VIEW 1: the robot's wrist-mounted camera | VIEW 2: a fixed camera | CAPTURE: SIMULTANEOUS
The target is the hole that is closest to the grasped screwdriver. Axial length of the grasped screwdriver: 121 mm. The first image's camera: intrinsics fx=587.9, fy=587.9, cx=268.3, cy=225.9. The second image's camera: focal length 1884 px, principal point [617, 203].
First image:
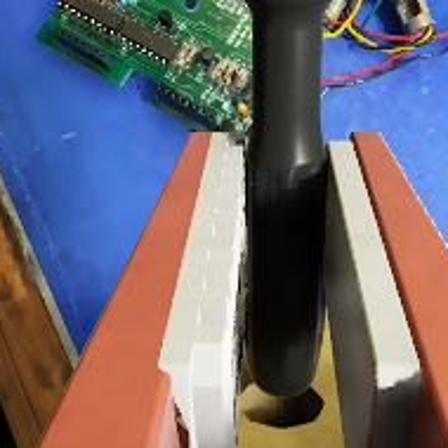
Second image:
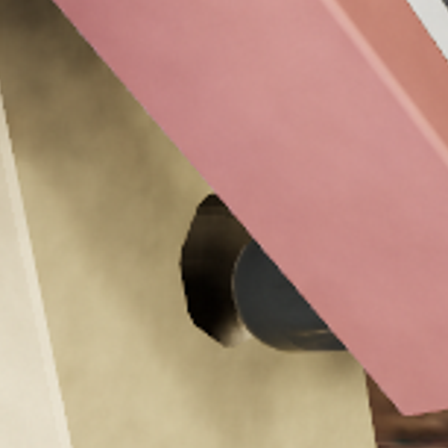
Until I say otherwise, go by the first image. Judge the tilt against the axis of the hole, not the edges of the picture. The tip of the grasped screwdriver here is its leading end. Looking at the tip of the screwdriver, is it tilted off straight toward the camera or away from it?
Away

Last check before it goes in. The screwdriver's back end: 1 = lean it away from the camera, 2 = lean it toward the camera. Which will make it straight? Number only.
1

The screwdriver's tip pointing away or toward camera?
away

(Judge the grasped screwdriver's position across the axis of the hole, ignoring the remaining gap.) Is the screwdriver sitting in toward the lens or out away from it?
out
